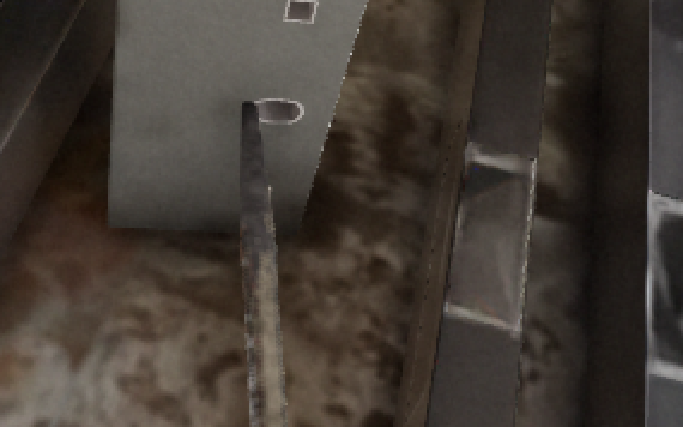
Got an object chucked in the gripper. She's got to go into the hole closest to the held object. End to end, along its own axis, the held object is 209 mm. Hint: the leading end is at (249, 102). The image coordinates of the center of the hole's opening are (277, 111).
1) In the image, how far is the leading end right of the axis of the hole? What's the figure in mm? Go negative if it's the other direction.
-6
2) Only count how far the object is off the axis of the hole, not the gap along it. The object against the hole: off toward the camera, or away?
toward the camera
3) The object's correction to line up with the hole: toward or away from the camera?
Away
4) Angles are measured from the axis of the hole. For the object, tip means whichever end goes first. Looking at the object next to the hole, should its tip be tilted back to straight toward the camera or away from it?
Its tip should be tilted back toward the camera.
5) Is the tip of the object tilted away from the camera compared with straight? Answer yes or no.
yes
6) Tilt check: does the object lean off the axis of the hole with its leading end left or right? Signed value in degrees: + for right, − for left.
-1
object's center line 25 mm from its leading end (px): (254, 176)
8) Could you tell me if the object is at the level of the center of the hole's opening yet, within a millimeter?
yes
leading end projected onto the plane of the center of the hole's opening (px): (249, 100)
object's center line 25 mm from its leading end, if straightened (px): (253, 194)
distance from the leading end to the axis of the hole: 7 mm
